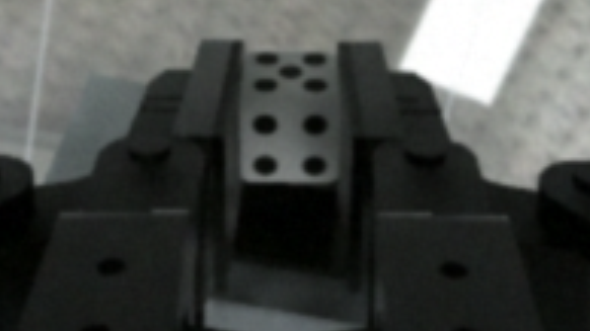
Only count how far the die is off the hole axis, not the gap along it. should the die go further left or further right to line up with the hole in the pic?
further right
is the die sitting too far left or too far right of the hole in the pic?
too far left
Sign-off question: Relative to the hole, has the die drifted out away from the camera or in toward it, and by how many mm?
Out away from the camera, 5.8 mm
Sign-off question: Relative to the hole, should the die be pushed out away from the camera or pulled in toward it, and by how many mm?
In toward the camera, 5.8 mm
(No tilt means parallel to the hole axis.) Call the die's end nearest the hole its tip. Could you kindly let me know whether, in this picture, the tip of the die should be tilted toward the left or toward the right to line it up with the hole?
The tip should be tilted toward the left.
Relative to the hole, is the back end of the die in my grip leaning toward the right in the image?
No
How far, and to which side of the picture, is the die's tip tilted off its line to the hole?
11° to the right
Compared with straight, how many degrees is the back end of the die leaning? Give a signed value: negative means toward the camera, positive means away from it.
-6°
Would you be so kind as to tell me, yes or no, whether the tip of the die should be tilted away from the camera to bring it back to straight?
No
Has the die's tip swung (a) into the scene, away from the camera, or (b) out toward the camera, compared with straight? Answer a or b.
a
